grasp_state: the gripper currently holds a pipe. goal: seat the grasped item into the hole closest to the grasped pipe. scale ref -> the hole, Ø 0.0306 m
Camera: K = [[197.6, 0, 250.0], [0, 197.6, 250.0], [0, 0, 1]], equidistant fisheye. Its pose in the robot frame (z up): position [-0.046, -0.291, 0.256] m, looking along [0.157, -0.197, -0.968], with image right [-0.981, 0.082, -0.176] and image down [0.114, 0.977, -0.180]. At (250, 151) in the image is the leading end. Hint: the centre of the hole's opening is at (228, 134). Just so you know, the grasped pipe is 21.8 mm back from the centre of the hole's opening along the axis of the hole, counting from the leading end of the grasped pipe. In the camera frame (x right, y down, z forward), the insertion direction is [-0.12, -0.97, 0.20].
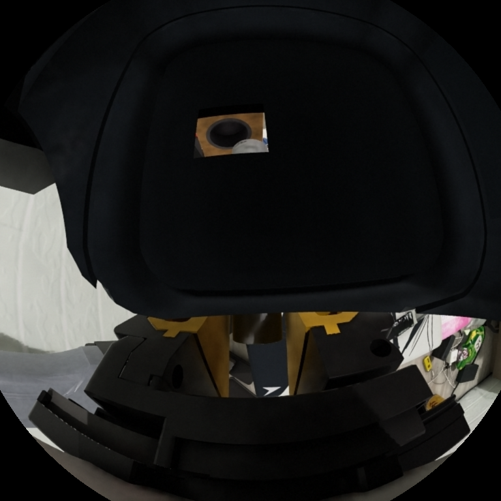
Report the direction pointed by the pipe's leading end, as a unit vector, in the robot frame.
[-0.03, -1.00, -0.09]
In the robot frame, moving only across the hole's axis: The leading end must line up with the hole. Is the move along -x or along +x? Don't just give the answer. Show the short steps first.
Move right ≈ -14.4 mm, along [-0.99, -0.03, -0.14]
Move farther from the camera ≈ 0.7 mm, along [0.14, 0.00, -0.99]
x: -14.4 × -0.99 + 0.7 × 0.14 = 14.4 mm
Final answer: +x
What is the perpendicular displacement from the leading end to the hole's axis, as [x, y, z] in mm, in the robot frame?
[14.4, 0.5, 1.4]
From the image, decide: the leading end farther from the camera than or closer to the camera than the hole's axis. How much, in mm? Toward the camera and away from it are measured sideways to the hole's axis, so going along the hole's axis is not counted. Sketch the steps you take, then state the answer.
Leading end at (250, 151), hole at (228, 134)
Gap along the axis ≈ 21.8 mm
Pushed straight in, it lands at (246, 132)
Its miss has a component of 0.6 px closer to the camera
Scale that way ≈ 0.85 px/mm
Offset = 0.6 / 0.85 = 0.7 mm
Final answer: 0.7 mm closer
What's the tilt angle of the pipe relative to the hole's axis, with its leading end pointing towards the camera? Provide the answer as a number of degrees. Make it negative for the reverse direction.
-5
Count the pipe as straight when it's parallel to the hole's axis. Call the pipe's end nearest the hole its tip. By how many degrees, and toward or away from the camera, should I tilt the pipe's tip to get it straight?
5 degrees, toward the camera.
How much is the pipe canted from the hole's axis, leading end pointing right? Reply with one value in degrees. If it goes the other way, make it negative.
5
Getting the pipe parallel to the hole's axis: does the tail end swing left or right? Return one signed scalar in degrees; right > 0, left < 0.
5
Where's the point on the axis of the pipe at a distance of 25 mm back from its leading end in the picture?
(251, 177)
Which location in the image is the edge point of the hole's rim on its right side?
(248, 132)
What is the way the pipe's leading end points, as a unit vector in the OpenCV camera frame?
[-0.03, -0.96, 0.28]
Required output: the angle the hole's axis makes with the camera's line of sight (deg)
44
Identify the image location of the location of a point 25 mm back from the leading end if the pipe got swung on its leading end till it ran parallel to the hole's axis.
(254, 179)
